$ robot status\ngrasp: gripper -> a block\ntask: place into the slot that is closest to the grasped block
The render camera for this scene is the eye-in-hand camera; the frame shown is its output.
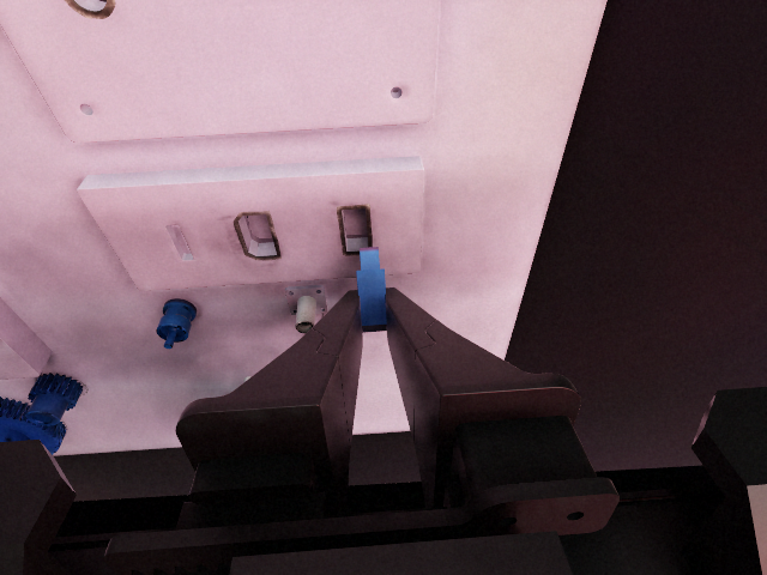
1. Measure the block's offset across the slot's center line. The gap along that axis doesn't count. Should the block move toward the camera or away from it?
toward
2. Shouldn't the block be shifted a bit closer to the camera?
Yes
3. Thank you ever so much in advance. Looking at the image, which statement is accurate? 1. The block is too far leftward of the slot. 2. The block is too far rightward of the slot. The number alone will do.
2
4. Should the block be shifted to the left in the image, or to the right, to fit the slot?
It should be shifted to the left.
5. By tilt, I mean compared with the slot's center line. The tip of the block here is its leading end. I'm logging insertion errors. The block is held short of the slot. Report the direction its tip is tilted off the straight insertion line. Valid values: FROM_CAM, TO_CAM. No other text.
TO_CAM
